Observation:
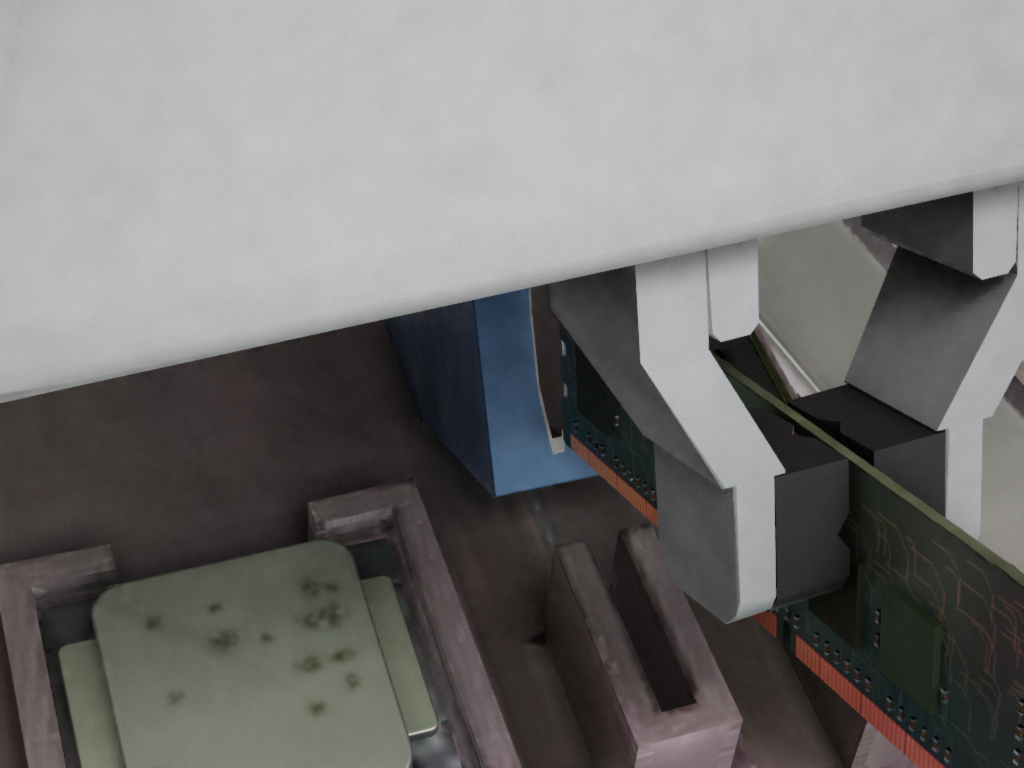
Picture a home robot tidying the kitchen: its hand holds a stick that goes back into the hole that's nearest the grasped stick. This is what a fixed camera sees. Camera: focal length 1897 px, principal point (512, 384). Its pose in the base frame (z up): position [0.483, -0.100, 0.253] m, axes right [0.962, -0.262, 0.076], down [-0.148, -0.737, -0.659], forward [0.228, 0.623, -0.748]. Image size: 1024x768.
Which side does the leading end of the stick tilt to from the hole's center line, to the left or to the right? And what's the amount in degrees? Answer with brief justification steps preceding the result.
Leading end at (563, 346)
50 mm back along its center line: (744, 493)
If it were straight, that would be at (700, 448)
The difference has a component of 48.5 px to the right
At about 7.65 px/mm, that's 48.5 / 7.65 = 6.3 mm
Its tail end leans asin(6.3 / 50) = 7° that way, so its leading end points to the left
Answer: left, 7°

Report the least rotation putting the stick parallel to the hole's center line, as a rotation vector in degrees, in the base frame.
[-8, -4, -5]

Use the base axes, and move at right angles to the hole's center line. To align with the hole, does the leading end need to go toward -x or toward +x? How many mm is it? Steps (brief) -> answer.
Move to the right ≈ -0.5 mm, along [1.00, -0.01, -0.09]
Move toward the bottom of the picture ≈ -0.2 mm, along [-0.08, -0.54, -0.84]
x: -0.5 × 1.0 + -0.2 × -0.08 = -0.5 mm
Answer: -x, 0.5 mm

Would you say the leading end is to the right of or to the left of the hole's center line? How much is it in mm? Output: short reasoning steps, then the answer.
Leading end at (563, 346), hole at (547, 336)
Gap along the axis ≈ 5.6 mm
Pushed straight in, it lands at (551, 337)
Its miss has a component of 3.5 px to the right
Scale that way ≈ 6.48 px/mm
Offset = 3.5 / 6.48 = 0.5 mm
Answer: right, 0.5 mm

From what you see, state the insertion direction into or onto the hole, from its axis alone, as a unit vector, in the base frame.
[-0.04, 0.84, -0.54]

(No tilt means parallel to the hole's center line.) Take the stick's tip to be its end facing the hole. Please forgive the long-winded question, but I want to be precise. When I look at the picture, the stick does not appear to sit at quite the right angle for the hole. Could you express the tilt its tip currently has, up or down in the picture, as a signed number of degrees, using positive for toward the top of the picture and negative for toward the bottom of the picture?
+8°

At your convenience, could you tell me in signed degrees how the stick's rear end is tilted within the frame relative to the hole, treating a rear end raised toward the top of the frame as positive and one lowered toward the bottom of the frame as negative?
-8°

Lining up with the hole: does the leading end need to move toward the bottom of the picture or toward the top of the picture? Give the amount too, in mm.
up, 0.2 mm

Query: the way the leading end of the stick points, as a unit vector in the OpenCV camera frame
[-0.42, -0.37, 0.83]

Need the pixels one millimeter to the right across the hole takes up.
6.5
